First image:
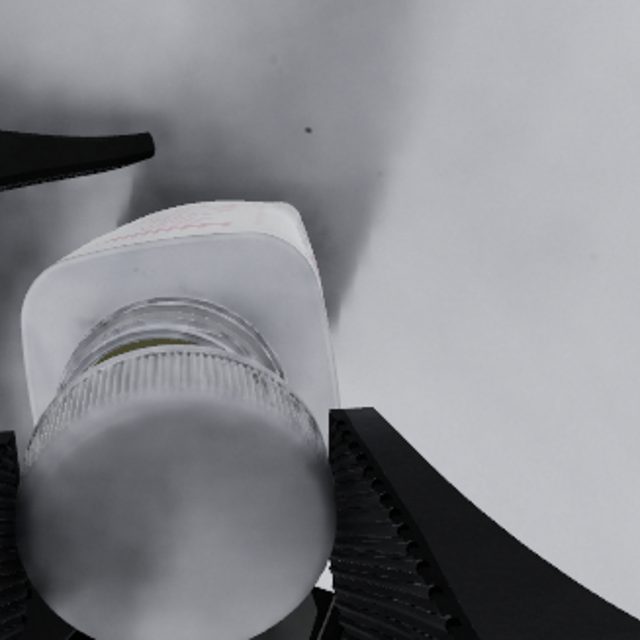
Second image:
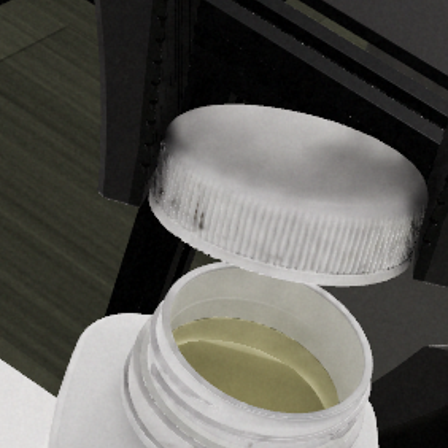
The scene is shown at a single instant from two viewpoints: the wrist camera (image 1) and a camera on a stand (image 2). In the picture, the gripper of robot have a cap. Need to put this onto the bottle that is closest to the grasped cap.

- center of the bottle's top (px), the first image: x=162, y=439
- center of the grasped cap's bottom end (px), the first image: x=177, y=479
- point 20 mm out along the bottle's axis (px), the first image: x=143, y=486
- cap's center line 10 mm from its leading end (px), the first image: x=178, y=528
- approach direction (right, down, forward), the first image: [0.05, -0.11, 0.99]
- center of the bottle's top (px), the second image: x=268, y=335
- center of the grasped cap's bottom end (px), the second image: x=280, y=224
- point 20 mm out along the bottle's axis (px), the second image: x=308, y=243
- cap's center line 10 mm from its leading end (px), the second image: x=296, y=161
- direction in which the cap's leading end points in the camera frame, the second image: [-0.20, 0.87, 0.46]
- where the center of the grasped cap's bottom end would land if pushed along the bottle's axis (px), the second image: x=236, y=333
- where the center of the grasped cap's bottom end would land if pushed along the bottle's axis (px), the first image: x=194, y=425

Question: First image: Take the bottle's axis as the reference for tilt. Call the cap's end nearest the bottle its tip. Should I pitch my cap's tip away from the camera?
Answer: Yes.

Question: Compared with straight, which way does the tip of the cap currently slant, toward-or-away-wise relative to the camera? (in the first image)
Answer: Toward the camera

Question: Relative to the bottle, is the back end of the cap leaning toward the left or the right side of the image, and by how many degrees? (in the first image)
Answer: Toward the right side, 11.4 degrees

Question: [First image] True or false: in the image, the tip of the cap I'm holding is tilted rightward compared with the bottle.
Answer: False

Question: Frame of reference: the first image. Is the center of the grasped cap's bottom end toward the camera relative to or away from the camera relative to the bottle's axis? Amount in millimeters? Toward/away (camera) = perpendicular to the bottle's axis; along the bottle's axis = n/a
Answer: 3.9 mm toward

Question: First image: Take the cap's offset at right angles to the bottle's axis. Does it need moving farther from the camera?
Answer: Yes.

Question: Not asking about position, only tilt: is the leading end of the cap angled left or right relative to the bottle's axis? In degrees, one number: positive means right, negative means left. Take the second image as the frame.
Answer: 7.4

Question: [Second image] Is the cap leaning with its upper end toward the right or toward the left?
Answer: Its upper end is leaning toward the left.
